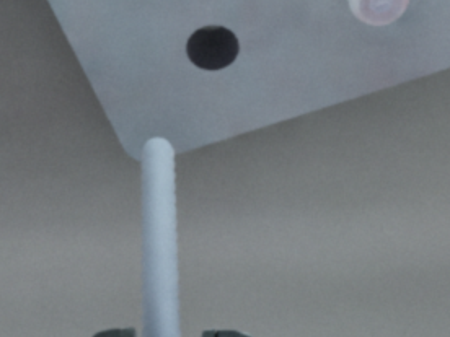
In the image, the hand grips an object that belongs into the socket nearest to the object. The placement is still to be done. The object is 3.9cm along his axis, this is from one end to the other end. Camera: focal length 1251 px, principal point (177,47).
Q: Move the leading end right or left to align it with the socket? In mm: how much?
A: 7 mm right

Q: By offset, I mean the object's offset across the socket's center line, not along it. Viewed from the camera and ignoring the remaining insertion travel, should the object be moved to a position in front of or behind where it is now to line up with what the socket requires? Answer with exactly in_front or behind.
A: in_front

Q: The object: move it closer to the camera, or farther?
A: Closer

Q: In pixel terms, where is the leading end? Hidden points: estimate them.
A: (157,148)

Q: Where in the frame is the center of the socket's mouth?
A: (212,48)

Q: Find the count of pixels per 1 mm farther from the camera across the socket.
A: 7.6

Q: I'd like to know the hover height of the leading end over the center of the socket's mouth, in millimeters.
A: 14

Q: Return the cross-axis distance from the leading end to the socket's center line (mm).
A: 7
